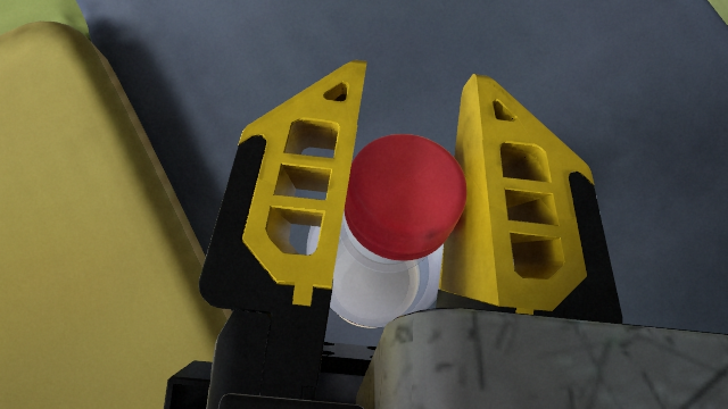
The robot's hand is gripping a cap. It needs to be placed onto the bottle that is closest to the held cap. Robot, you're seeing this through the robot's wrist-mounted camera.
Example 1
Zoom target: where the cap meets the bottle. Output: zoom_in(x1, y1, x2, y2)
zoom_in(310, 130, 510, 330)
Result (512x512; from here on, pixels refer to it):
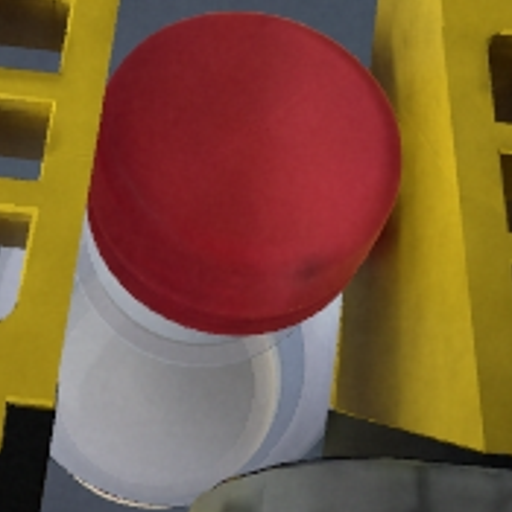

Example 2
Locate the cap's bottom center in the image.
(227, 206)

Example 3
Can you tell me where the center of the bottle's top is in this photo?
(209, 211)

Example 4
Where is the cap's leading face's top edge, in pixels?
(219, 87)

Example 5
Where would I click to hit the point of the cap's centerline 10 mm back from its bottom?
(242, 161)

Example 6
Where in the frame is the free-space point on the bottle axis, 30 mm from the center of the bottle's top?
(231, 139)

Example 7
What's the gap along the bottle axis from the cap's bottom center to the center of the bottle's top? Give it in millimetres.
Hard to tell from nearly end-on: probably 0 to 9 mm. A look from the side would help.

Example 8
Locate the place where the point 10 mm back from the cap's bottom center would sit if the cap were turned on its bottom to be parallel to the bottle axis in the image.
(235, 184)

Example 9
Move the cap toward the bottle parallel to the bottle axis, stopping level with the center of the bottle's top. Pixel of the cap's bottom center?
(223, 217)

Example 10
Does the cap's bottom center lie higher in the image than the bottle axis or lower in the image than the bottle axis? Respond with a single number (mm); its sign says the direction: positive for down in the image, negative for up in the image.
0.8

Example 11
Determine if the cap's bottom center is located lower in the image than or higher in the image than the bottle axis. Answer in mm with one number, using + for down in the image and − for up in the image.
0.8

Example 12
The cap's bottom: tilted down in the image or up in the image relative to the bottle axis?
Down

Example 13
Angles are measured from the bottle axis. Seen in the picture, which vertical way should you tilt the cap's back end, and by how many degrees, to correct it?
Down, 15°

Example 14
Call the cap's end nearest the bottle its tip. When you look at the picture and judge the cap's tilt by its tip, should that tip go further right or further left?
The tip should go further right.

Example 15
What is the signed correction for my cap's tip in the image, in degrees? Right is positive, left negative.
5°
